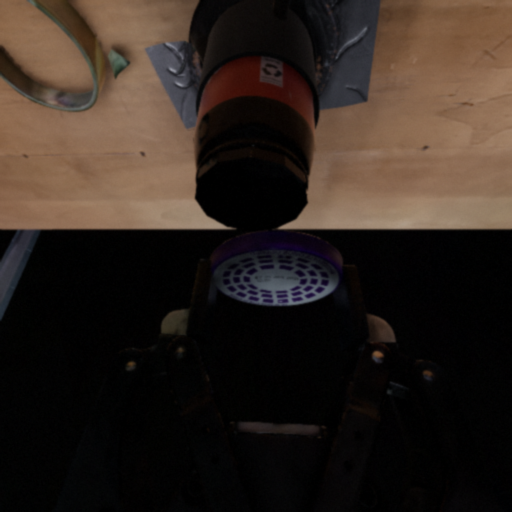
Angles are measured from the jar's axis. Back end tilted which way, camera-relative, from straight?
Toward the camera.
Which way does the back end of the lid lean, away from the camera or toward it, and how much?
Toward the camera, 3 degrees.
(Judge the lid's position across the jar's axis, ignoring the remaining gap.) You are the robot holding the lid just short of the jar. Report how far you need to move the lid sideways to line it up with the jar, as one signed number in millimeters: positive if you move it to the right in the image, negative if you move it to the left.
-14 mm
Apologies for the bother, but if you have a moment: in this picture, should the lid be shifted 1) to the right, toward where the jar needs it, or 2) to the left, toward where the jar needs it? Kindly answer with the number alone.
2
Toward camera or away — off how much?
12 mm away from the camera.
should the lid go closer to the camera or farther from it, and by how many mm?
closer to the camera, 12 mm
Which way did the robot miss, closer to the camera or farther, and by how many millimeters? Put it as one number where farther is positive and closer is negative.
+12 mm
